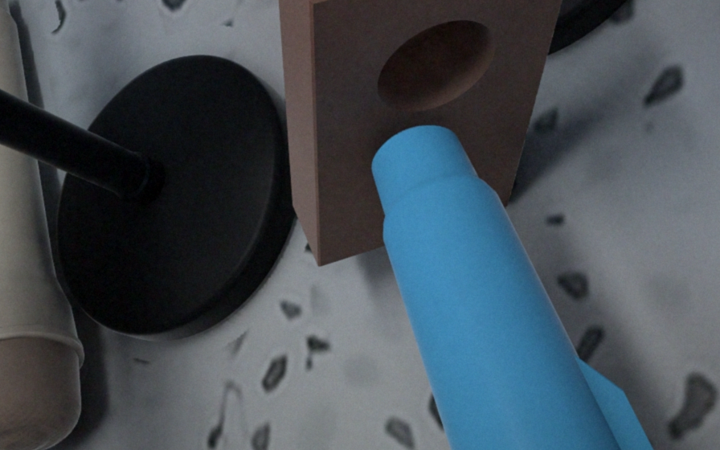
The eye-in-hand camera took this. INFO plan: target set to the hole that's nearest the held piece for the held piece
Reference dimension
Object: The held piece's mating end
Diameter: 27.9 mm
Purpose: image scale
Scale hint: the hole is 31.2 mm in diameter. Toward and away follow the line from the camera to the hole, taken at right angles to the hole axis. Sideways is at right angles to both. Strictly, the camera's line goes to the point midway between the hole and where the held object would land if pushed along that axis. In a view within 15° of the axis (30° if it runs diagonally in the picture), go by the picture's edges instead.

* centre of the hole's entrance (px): x=436, y=68
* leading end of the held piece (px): x=413, y=153
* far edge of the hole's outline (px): x=452, y=100
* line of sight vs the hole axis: 55 degrees
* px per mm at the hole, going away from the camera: 2.4
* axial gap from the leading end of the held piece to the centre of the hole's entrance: 11.8 mm
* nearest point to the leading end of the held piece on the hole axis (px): x=456, y=103
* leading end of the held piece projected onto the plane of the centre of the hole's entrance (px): x=396, y=118
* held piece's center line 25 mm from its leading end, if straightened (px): x=455, y=233
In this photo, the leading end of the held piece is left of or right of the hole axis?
left
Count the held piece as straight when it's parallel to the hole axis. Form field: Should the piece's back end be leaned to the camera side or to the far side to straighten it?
The back end should be leaned 6° to the far side.
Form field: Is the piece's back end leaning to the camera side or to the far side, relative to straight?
The back end leans 6° to the camera side.
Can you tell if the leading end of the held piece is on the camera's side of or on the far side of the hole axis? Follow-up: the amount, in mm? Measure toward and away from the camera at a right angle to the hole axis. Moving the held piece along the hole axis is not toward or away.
10.6 mm to the far side
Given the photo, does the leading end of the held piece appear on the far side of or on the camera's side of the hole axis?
far side
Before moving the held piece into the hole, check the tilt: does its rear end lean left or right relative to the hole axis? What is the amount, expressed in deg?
4 degrees left
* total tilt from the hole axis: 7 degrees
